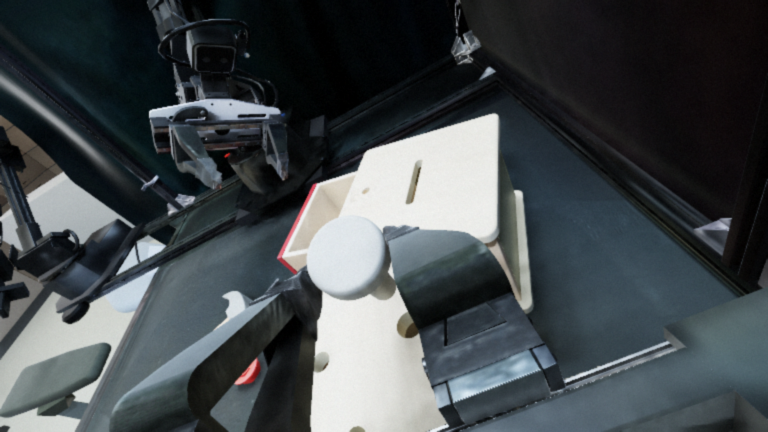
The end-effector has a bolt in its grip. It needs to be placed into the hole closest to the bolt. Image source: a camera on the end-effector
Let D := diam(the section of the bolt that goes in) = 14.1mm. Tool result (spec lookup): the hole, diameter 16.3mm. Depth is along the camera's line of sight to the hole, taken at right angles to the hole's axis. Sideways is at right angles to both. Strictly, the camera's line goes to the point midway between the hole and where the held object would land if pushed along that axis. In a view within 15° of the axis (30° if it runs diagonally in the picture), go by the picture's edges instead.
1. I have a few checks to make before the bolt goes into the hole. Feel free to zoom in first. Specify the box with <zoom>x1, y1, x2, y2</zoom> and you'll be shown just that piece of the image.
<zoom>310, 150, 500, 340</zoom>
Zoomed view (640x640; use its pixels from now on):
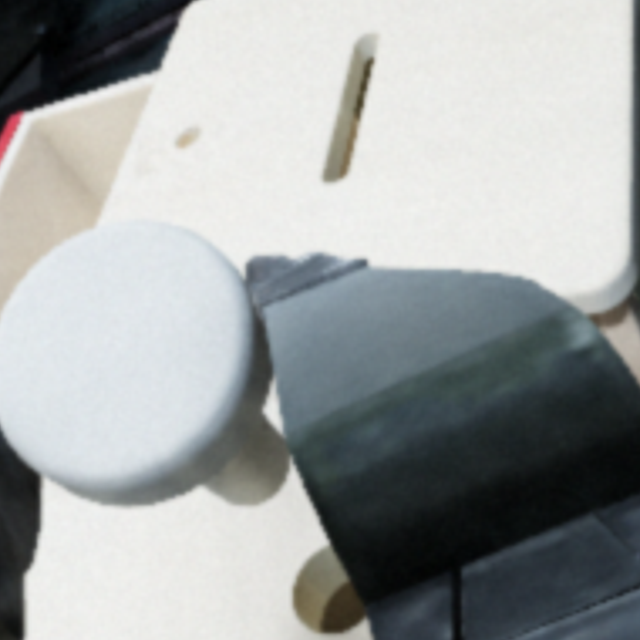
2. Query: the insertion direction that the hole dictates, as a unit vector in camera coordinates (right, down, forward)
[0.45, 0.66, 0.60]
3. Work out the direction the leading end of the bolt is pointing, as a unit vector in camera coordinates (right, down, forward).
[0.29, 0.43, 0.86]
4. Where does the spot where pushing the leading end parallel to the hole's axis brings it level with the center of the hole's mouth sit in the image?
(320, 547)
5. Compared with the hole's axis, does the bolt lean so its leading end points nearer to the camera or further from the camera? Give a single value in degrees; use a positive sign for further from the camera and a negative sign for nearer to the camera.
21
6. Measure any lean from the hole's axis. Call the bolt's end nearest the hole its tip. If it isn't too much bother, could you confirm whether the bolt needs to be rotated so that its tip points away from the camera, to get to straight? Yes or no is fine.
No
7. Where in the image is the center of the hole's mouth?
(337, 586)
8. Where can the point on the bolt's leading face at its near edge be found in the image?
(277, 494)
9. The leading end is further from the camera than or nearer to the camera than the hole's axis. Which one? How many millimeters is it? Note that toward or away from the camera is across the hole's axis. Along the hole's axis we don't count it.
Further, 8.3 mm
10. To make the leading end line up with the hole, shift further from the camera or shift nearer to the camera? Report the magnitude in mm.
Nearer, 8.3 mm
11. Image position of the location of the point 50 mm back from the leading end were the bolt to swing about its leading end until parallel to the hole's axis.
(78, 262)
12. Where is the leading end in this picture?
(249, 463)
